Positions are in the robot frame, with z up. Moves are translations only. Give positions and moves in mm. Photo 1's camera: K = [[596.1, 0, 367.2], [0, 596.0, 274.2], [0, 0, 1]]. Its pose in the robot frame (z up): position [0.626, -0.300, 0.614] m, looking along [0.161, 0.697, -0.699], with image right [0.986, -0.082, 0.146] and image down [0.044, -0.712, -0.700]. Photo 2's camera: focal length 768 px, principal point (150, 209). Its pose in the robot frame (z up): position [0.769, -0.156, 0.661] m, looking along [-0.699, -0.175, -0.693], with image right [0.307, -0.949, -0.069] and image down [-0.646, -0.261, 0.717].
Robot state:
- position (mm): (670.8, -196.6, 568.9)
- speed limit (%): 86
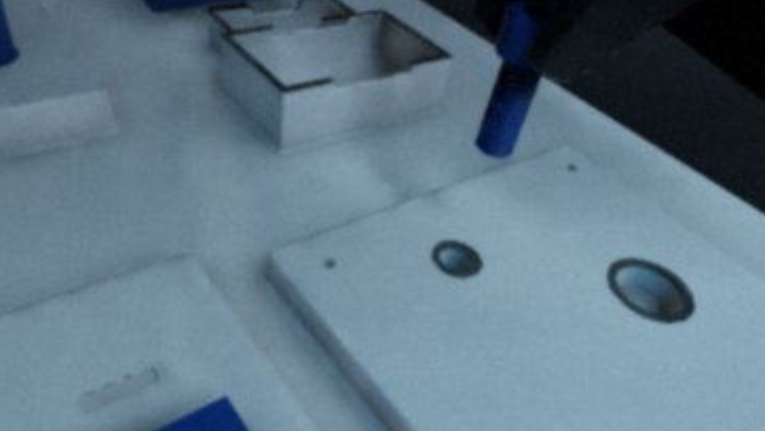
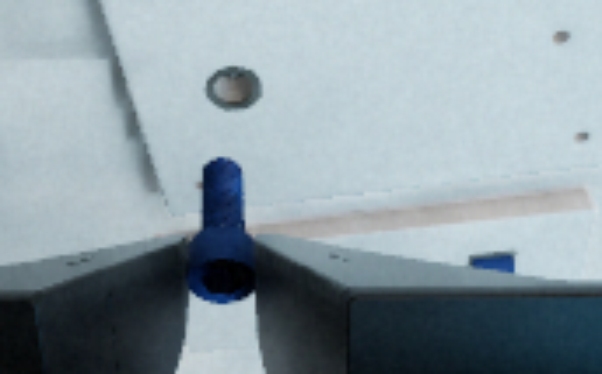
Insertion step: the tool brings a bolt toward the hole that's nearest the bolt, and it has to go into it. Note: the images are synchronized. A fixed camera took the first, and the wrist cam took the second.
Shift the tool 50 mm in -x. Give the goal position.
(620.8, -196.6, 568.9)
